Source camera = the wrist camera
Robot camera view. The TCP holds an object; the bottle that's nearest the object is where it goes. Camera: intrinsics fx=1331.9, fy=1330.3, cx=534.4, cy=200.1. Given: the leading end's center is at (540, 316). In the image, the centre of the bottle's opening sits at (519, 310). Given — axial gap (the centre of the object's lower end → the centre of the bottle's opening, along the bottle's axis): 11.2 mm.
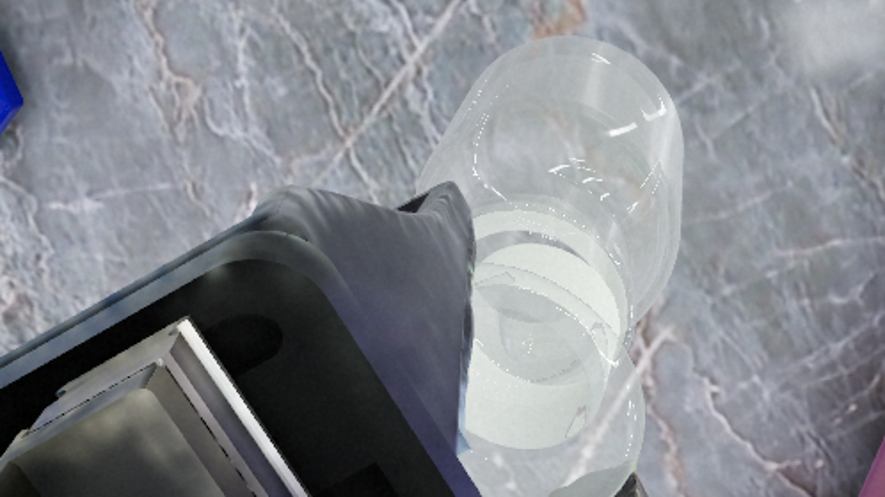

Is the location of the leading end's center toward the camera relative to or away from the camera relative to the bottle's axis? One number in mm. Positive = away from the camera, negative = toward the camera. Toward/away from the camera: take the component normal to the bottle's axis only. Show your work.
Leading end at (540, 316), bottle at (519, 310)
Gap along the axis ≈ 11.2 mm
Pushed straight in, it lands at (549, 283)
Its miss has a component of 33.6 px toward the camera
Scale that way ≈ 6.18 px/mm
Offset = 33.6 / 6.18 = 5.4 mm
=> -5.4
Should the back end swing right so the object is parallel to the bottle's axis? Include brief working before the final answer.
Leading end at (540, 316)
20 mm back along its center line: (497, 393)
If it were straight, that would be at (522, 385)
The difference has a component of 21.8 px left
At about 8.06 px/mm, that's 21.8 / 8.06 = 2.7 mm
Its back end leans asin(2.7 / 20) = 8° that way, so its leading end points right
=> Yes
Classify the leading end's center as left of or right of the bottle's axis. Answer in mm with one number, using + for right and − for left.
3.1
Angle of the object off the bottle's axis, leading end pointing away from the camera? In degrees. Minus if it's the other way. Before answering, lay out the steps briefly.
If it were straight, the object would be seen about 26° from end-on
It's seen about 33° from end-on
Its back end leans 33 - 26 = 7° away from the camera, so its leading end points toward the camera
=> -7
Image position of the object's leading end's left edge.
(464, 289)
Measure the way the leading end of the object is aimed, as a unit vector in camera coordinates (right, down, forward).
[0.27, -0.41, 0.87]
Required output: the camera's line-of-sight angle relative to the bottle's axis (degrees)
26
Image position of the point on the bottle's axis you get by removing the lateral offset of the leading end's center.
(509, 344)
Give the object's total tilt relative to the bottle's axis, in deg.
10
